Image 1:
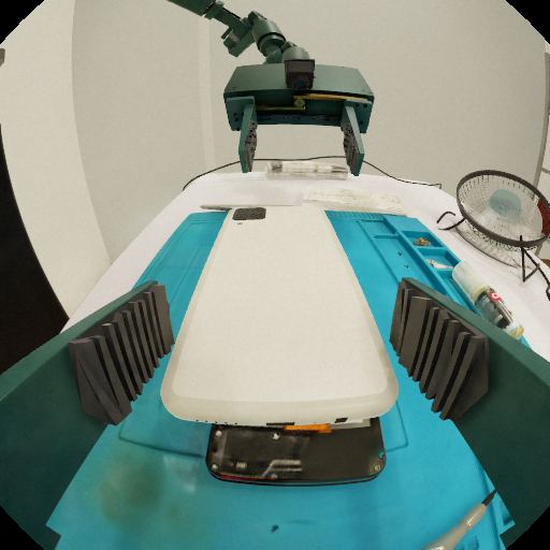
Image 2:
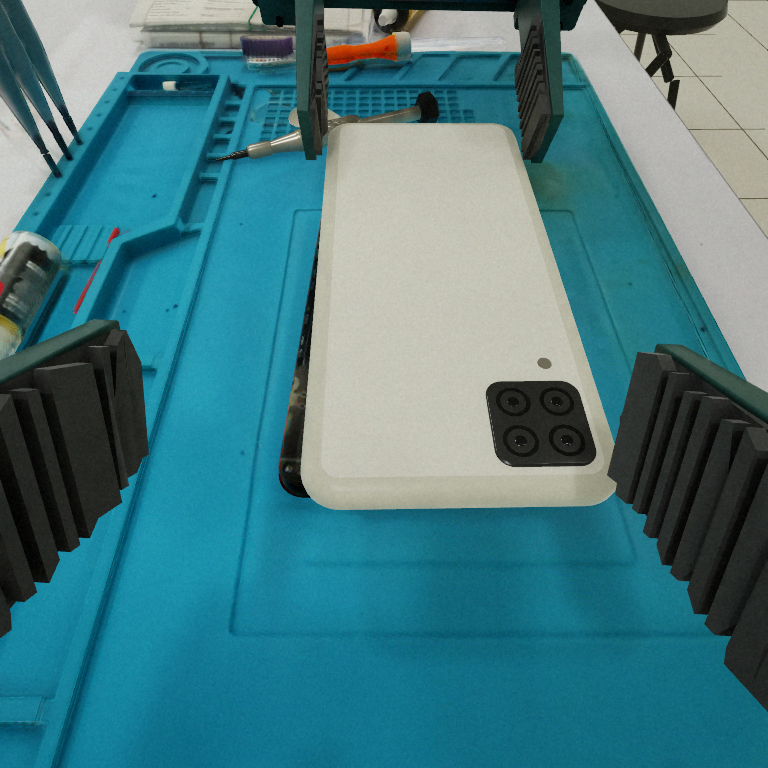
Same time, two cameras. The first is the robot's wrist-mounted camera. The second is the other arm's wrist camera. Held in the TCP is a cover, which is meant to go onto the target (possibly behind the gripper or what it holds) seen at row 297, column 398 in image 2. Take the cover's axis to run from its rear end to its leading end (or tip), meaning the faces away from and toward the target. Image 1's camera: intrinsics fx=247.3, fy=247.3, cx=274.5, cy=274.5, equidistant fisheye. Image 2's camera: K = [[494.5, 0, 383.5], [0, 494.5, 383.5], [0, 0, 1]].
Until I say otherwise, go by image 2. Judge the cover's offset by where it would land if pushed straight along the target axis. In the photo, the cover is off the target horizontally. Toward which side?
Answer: The right side

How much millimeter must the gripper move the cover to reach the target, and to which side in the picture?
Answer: 12.5 mm to the left

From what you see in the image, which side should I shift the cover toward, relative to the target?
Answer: The left

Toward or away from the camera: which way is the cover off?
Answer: Toward the camera

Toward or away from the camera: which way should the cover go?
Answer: Away from the camera

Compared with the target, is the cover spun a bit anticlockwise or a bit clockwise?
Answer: anticlockwise

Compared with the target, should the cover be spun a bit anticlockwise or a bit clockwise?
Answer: clockwise
